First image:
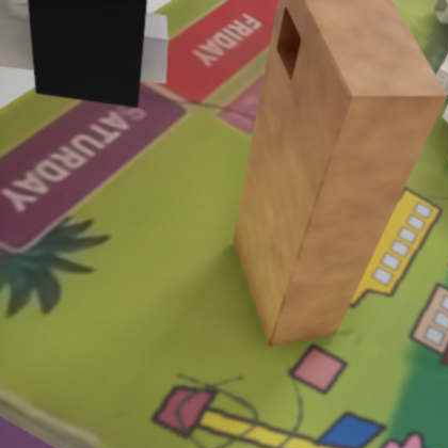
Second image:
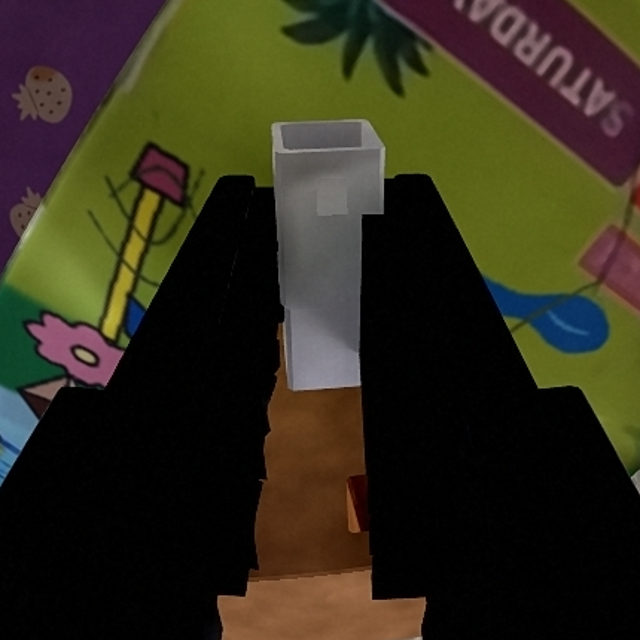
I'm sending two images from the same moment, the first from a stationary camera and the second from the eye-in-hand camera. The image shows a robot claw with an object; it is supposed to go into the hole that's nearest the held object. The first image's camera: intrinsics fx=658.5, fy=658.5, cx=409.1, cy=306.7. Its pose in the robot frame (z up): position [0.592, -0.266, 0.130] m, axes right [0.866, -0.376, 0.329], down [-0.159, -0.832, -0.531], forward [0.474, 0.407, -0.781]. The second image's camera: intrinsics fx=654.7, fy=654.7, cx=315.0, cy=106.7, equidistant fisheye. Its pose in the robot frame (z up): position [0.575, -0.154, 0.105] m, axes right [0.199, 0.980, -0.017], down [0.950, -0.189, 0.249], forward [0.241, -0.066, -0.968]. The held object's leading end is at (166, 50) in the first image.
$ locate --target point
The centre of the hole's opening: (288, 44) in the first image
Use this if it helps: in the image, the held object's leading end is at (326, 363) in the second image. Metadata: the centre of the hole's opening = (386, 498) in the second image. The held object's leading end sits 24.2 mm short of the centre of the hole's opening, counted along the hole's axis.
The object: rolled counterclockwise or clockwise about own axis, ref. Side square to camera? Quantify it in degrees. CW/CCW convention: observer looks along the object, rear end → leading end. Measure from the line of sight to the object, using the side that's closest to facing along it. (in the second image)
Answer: counterclockwise, 6°
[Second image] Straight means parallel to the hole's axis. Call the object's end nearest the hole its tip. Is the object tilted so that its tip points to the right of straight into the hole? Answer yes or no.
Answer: no
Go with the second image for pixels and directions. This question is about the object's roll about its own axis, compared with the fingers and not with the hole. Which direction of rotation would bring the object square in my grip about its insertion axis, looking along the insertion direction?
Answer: Clockwise
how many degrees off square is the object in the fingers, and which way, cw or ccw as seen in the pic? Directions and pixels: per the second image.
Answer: 7° ccw
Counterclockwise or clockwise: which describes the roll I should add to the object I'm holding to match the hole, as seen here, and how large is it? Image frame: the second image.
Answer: Clockwise, 6°.
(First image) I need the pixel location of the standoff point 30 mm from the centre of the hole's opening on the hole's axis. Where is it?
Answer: (128, 39)
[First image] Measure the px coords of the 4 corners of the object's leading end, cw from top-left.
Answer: (166, 14), (168, 41), (166, 85), (164, 58)
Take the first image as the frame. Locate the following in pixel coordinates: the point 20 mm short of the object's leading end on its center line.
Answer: (40, 31)
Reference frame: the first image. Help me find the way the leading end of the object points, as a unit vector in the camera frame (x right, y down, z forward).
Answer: [0.92, 0.00, 0.39]
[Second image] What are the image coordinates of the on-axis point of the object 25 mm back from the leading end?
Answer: (325, 145)
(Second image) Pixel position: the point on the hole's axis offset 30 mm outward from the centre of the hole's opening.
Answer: (345, 313)
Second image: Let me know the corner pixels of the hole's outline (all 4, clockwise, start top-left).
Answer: (346, 476), (421, 464), (431, 520), (348, 533)
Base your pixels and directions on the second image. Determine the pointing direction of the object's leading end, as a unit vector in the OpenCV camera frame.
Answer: [0.01, 0.97, 0.25]
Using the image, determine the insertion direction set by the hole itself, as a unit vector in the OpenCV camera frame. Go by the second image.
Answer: [0.20, 0.95, 0.24]
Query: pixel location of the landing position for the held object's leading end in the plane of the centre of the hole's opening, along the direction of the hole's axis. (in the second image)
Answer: (362, 503)
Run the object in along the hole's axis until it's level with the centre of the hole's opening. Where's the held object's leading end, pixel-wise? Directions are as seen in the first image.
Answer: (293, 53)
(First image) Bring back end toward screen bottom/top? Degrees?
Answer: Toward screen bottom, 7°
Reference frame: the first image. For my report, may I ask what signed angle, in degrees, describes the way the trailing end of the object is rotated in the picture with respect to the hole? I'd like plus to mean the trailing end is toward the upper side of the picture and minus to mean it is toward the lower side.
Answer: +7°
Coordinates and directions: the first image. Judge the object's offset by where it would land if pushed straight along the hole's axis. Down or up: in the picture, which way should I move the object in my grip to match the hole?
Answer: up
